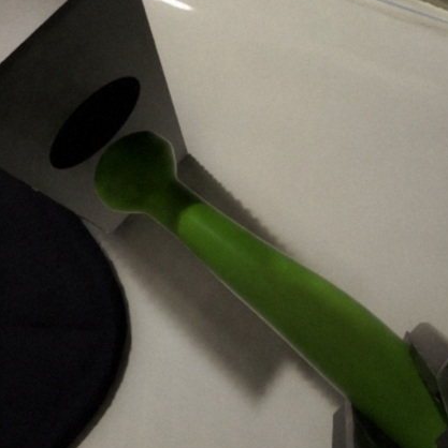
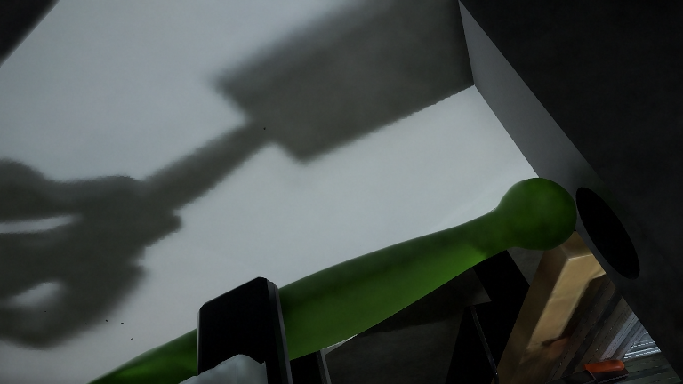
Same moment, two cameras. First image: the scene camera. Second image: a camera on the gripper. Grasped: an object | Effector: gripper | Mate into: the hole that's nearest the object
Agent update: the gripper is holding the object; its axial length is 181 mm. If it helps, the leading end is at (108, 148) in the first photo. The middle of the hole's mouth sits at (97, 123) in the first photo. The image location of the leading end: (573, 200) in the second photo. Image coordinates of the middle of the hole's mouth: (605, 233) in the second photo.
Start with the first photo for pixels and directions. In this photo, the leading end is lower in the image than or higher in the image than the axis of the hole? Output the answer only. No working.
Lower
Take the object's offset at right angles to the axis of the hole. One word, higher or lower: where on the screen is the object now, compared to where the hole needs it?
lower
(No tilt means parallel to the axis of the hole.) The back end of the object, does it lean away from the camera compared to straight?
Yes
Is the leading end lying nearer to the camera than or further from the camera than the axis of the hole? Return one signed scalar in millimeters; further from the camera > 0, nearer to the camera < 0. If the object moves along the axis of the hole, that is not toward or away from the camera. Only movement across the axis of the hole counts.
9.4
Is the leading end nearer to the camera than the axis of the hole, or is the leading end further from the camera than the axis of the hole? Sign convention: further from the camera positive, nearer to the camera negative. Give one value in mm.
9.4
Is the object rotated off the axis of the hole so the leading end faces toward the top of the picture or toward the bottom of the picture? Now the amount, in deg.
0°
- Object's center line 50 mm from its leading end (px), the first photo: (271, 297)
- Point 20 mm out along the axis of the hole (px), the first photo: (162, 183)
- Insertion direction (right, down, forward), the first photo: [-0.73, -0.64, 0.24]
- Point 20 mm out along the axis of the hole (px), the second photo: (522, 270)
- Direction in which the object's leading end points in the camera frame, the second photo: [0.89, -0.41, -0.19]
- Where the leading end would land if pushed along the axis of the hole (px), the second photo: (580, 197)
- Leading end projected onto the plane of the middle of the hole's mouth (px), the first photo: (103, 143)
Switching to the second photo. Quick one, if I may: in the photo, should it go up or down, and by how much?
Down, 9.6 mm
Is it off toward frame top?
Yes
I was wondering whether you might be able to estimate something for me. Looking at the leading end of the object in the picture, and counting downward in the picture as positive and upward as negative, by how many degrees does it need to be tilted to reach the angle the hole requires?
-3°
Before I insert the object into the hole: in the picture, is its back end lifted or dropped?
Lifted
